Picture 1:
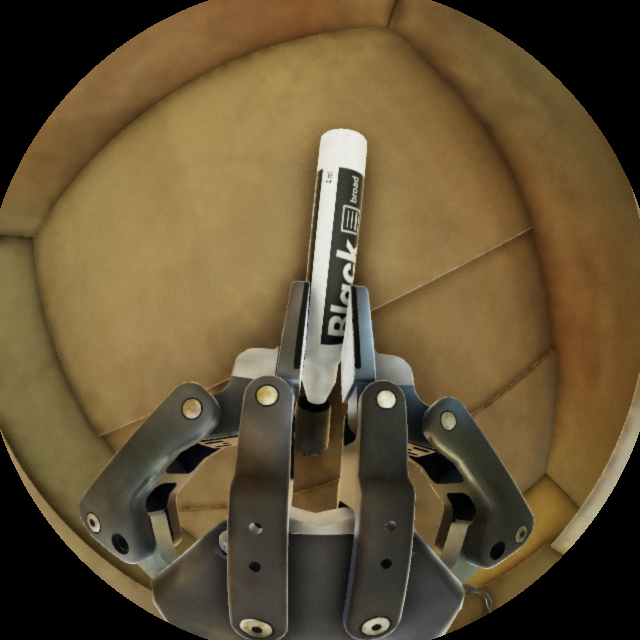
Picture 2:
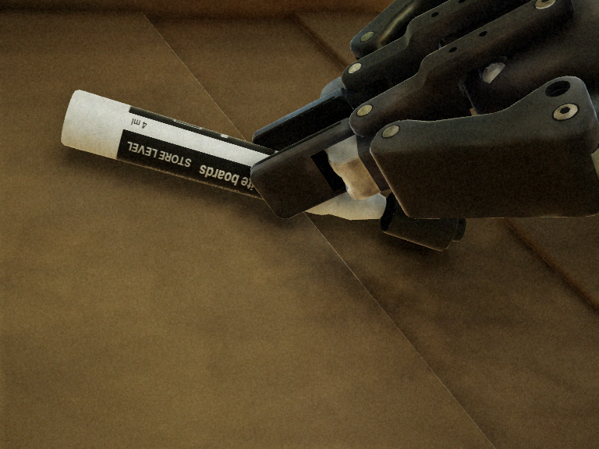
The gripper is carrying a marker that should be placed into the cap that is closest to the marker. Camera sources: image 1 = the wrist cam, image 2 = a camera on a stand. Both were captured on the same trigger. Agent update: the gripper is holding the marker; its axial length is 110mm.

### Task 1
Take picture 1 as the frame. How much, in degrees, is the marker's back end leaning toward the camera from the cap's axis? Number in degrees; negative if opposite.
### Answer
+4
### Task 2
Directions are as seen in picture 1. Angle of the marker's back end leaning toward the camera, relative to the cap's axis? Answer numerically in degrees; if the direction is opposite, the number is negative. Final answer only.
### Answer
+4
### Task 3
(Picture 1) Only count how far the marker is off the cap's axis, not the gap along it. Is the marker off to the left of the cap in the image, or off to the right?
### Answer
It's off to the right.
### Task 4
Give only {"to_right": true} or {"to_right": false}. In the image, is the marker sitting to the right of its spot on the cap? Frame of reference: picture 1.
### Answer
{"to_right": true}
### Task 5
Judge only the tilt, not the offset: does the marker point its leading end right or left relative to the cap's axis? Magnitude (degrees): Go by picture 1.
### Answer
1 deg right
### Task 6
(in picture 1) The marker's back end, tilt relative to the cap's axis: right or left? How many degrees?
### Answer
1 deg left
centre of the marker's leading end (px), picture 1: [316, 399]
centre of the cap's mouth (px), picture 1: [313, 403]
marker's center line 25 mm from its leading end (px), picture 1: [322, 345]
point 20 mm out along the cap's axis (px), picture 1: [319, 362]
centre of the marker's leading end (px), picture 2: [381, 207]
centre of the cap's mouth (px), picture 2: [388, 211]
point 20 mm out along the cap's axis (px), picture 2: [335, 199]
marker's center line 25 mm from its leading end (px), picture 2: [316, 188]
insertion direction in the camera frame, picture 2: [0.96, 0.22, 0.16]
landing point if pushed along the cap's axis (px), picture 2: [388, 209]
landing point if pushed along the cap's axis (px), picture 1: [315, 404]
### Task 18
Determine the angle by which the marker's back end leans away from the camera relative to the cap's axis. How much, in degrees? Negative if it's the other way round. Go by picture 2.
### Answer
-4
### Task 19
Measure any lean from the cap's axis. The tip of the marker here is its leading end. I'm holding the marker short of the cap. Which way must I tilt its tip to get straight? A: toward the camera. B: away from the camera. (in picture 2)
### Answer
A
